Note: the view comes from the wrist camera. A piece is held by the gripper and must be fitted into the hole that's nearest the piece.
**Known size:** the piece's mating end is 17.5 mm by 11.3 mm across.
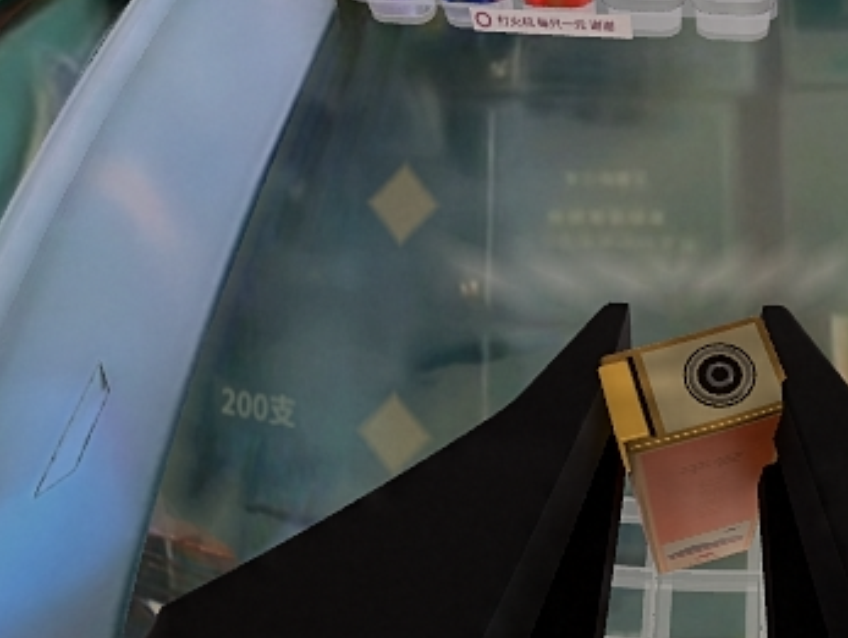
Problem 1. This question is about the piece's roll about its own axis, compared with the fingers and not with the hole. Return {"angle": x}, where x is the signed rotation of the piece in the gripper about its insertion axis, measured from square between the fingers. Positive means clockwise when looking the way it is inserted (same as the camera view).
{"angle": -19}

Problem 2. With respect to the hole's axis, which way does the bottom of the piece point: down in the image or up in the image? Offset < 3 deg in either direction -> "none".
none

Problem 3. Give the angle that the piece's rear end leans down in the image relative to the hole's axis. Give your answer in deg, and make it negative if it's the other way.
+1

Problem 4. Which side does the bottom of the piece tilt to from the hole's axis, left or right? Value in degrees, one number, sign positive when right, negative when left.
-1

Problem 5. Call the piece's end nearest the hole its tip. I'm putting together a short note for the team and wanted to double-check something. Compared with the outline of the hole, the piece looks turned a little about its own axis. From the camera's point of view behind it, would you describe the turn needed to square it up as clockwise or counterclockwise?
Clockwise

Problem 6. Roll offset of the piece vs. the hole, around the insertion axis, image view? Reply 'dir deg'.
ccw 19

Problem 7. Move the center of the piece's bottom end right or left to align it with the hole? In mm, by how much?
Right, 2.6 mm

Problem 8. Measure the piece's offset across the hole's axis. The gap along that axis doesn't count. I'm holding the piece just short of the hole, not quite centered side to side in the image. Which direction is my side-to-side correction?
Rightward.
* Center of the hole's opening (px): [710, 537]
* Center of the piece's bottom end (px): [695, 535]
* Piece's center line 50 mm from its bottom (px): [696, 464]
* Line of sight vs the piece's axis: 11 deg
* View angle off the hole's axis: 12 deg

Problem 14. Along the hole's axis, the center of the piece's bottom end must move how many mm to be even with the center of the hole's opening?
Unclear when looking along the axis: probably 0 to 7 mm. A look from the side would help.
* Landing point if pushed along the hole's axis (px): [695, 536]
